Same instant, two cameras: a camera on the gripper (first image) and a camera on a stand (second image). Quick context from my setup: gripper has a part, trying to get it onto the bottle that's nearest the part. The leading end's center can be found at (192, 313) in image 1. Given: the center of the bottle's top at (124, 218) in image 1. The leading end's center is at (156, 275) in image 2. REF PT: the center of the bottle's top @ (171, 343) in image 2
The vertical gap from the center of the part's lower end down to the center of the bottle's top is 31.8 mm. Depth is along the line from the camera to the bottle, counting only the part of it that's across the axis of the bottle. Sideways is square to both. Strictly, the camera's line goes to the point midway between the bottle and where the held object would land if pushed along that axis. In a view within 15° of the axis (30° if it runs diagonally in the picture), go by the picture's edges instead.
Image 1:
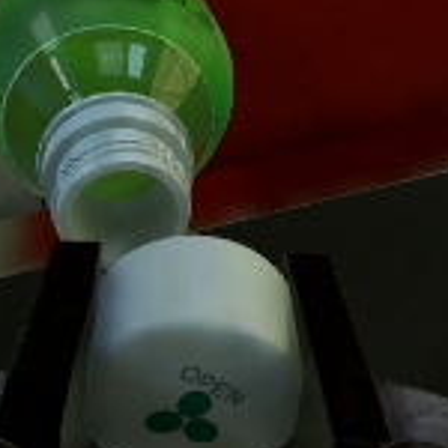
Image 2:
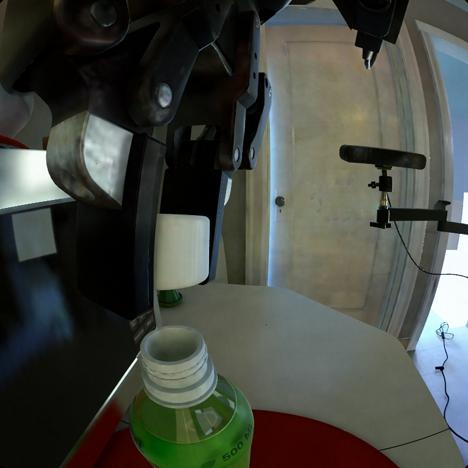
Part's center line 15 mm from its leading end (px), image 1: (191, 393)
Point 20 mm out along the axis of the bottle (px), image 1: (134, 289)
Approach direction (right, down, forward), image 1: [-0.20, -0.50, 0.84]
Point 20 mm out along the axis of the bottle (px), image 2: (163, 297)
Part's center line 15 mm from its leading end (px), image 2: (156, 223)
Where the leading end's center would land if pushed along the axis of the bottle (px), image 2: (171, 358)
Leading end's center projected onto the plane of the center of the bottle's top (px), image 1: (164, 196)
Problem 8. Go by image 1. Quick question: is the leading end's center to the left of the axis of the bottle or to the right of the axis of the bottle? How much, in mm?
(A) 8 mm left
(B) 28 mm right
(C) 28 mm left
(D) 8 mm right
D
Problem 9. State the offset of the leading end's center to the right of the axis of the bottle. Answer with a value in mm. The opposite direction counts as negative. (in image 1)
+8
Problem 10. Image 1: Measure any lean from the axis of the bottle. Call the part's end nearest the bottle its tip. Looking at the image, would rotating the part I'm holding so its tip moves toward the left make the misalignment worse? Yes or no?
No
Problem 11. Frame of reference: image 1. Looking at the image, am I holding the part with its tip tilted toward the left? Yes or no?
No
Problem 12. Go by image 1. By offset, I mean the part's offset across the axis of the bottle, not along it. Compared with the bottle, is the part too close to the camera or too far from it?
Too close
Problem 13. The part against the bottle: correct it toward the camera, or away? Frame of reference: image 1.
away
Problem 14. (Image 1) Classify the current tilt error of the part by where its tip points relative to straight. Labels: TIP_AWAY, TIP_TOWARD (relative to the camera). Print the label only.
TIP_AWAY
